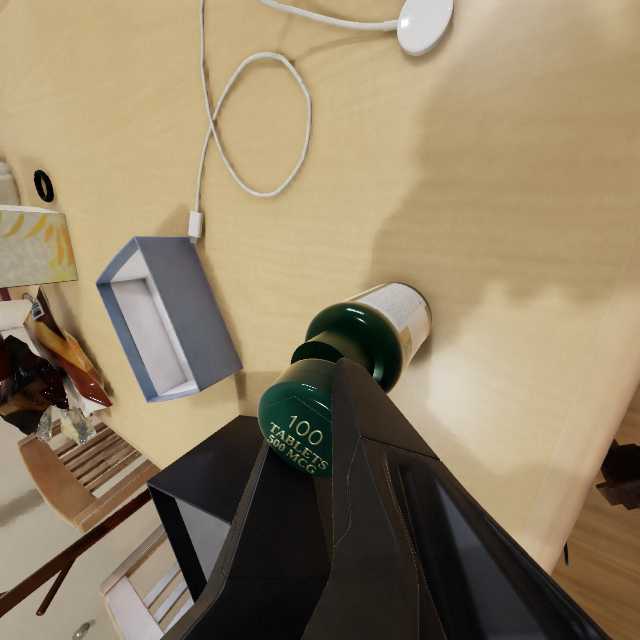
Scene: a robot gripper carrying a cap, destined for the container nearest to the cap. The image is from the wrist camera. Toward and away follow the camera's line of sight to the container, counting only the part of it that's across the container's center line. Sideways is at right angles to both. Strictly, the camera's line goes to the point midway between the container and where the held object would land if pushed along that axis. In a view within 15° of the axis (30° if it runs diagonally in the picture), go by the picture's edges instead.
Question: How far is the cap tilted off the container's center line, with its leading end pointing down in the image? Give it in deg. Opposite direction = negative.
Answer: -10.8

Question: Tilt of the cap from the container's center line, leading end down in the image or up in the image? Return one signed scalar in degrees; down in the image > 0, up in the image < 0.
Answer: -10.8

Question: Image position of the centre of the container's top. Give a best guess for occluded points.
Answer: (320, 377)

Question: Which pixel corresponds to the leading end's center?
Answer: (324, 402)

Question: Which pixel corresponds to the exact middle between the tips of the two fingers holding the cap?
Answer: (314, 395)

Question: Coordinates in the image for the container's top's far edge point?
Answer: (301, 396)

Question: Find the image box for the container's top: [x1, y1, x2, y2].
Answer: [290, 341, 356, 412]

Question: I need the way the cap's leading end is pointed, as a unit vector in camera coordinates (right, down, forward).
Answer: [0.38, -0.37, 0.85]

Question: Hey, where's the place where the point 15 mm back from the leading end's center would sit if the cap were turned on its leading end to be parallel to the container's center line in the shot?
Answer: (302, 423)

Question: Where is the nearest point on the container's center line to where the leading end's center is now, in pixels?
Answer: (315, 382)

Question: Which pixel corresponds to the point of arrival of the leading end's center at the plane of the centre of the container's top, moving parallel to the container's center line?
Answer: (329, 396)
